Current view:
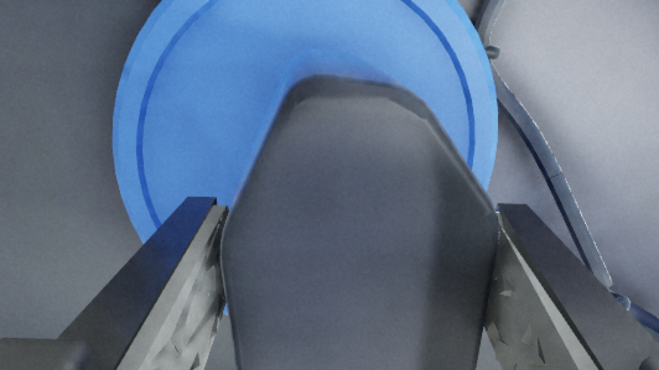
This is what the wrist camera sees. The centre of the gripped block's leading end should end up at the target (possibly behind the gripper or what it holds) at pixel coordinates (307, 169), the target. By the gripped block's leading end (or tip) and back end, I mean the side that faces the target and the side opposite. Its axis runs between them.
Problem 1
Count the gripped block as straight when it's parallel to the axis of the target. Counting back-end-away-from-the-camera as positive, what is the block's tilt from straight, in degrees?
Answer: -3 degrees
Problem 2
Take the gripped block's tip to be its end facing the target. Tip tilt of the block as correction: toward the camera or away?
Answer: As correction, the tip should be tilted 3° toward the camera.
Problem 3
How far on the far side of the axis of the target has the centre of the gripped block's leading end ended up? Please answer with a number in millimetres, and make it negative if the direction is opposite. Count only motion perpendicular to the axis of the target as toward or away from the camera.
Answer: 0
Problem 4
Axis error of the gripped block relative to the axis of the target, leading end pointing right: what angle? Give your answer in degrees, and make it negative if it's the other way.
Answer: -1
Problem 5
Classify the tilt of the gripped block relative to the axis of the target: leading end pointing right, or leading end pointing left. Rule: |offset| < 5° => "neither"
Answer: neither
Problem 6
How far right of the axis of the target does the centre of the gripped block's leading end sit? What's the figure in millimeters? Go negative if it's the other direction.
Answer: 6
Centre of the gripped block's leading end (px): (339, 206)
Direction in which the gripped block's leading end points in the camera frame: [-0.07, -0.45, 0.89]
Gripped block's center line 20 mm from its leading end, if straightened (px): (347, 252)
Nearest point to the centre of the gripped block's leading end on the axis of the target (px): (309, 210)
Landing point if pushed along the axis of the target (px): (331, 166)
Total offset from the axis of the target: 6 mm
